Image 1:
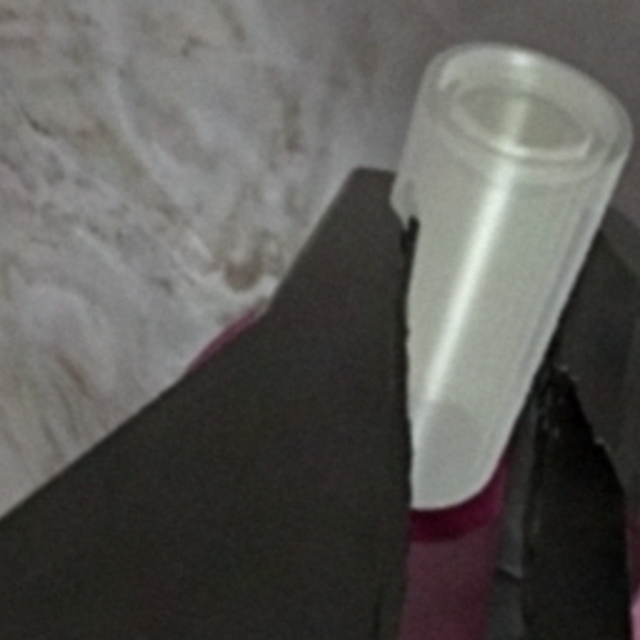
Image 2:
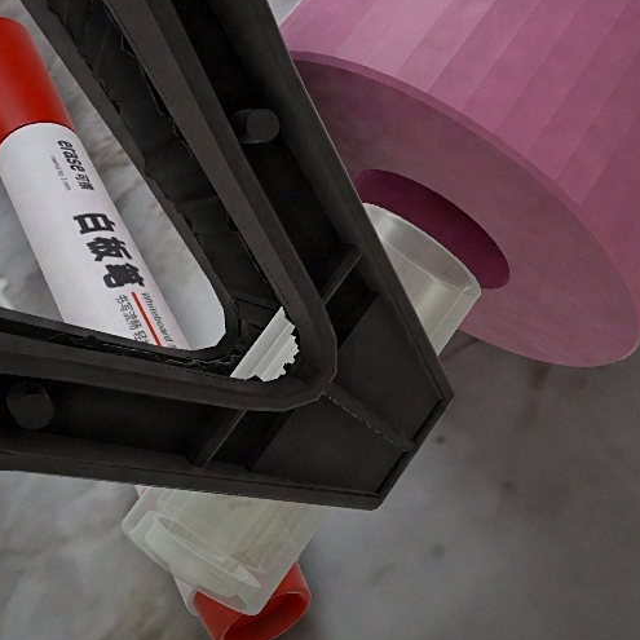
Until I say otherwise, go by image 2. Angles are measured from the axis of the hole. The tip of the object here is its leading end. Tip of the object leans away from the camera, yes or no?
No
